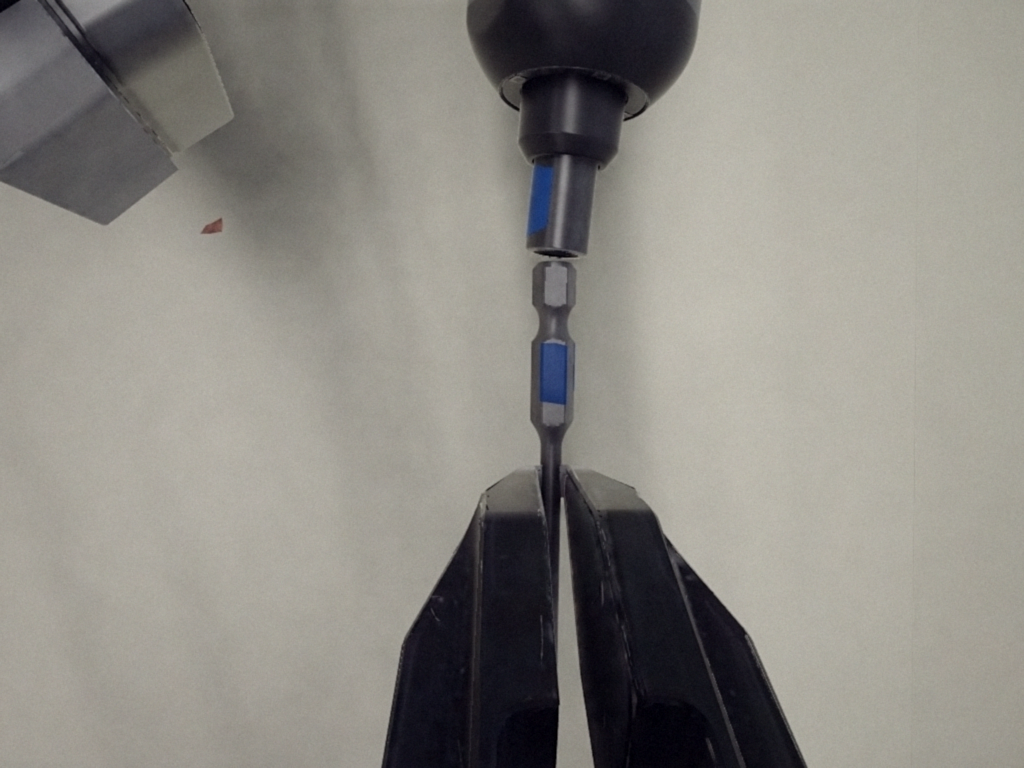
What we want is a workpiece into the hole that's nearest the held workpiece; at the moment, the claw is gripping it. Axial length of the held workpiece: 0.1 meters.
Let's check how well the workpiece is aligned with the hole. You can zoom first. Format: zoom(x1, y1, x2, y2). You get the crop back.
zoom(420, 190, 630, 400)
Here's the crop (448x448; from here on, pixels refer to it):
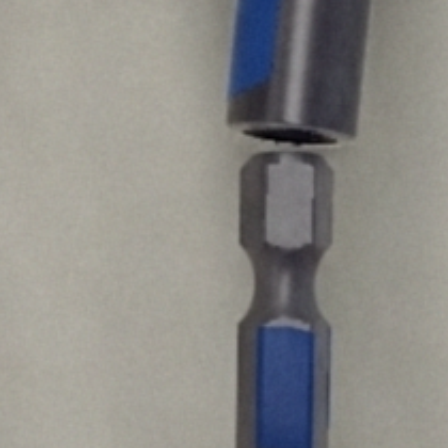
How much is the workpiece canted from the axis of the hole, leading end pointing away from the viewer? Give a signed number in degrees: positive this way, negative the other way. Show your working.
If it were straight, the workpiece would be seen about 83° from end-on
It's seen about 84° from end-on
Its rear end leans 84 - 83 = 1° away from the viewer, so its leading end points toward the viewer
So: -1
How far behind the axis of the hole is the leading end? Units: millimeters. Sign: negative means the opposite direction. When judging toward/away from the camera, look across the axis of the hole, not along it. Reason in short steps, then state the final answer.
Leading end at (287, 154), hole at (290, 137)
Gap along the axis ≈ 1.5 mm
Pushed straight in, it lands at (289, 133)
Its miss has a component of 3.2 px toward the viewer
Scale that way ≈ 1.77 px/mm
Offset = 3.2 / 1.77 = 1.8 mm
So: -1.8
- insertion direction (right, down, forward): [0.11, -0.99, -0.07]
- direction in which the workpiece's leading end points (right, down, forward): [0.01, -1.00, -0.07]
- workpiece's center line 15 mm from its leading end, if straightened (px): (264, 353)
